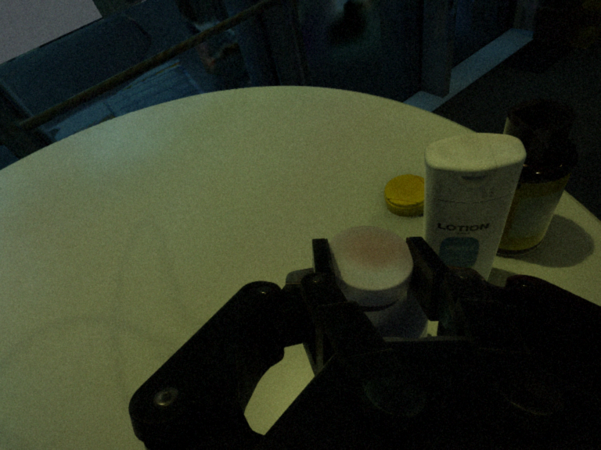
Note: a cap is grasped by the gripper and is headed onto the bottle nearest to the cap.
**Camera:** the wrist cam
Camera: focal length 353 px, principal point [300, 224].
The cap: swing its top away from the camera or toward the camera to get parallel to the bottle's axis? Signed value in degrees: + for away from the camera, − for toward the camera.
-5.6
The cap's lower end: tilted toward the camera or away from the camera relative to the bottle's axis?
toward
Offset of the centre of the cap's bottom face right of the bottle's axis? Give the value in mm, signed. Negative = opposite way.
-0.4
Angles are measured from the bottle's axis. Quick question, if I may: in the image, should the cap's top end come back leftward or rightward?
It should come back 11.2° leftward.
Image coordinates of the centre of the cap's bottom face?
[367, 271]
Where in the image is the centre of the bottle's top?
[369, 279]
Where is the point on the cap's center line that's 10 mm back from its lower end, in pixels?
[368, 257]
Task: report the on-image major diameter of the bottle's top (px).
72 px
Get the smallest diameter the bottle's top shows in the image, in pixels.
61 px
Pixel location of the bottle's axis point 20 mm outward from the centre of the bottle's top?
[365, 255]
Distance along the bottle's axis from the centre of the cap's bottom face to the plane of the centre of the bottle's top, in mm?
6.8 mm
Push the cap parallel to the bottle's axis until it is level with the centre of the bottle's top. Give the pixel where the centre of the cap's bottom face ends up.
[368, 279]
